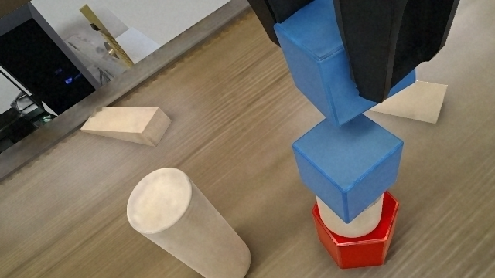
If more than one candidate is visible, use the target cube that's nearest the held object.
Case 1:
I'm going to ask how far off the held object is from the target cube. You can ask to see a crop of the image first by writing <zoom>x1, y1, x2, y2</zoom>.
<zoom>240, 10, 470, 240</zoom>
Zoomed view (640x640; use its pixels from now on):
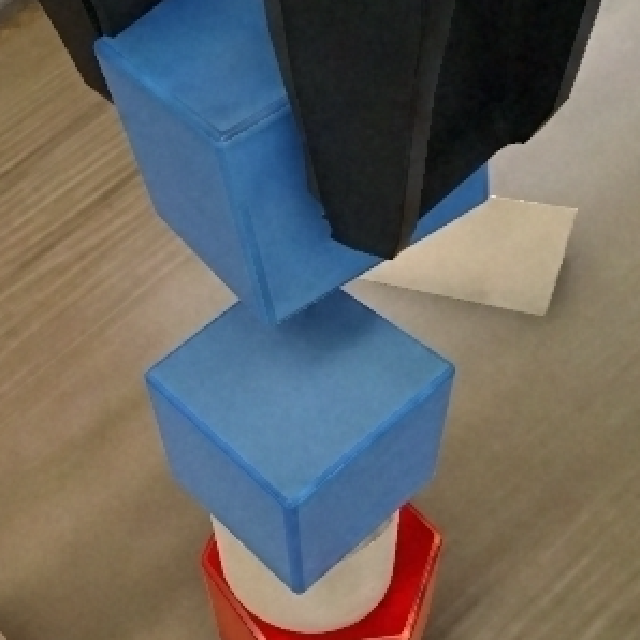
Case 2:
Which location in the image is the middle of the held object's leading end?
x=308, y=207
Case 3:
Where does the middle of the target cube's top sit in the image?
x=292, y=369
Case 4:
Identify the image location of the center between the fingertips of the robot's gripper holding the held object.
x=298, y=136
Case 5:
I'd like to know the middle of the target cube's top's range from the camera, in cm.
12.2 cm
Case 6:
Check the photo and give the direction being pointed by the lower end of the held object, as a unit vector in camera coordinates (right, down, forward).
[0.37, 0.61, 0.70]
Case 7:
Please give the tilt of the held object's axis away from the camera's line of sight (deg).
48°
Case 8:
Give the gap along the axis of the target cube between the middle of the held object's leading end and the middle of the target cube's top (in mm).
12.3 mm
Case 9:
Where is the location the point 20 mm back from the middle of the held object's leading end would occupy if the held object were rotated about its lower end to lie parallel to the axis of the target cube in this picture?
x=304, y=80
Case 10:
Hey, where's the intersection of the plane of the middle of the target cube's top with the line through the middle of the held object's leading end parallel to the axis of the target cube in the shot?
x=309, y=271
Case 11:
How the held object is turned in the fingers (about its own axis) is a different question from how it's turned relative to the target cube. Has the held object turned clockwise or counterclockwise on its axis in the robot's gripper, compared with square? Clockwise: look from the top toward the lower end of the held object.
Clockwise
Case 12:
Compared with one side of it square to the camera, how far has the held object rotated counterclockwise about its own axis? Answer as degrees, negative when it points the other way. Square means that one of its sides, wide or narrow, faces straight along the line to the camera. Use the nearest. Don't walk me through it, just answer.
+27
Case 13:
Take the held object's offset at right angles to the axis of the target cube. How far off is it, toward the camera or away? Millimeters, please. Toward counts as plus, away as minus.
-16.8 mm
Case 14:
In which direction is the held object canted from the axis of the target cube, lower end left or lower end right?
Right
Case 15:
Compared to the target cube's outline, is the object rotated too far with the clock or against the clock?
with
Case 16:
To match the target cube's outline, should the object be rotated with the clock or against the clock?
against
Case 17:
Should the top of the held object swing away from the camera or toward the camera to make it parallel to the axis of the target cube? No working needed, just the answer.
Toward
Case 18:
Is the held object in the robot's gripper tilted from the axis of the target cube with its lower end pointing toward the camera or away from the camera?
Toward
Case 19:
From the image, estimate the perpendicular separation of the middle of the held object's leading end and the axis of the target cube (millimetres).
17.0 mm
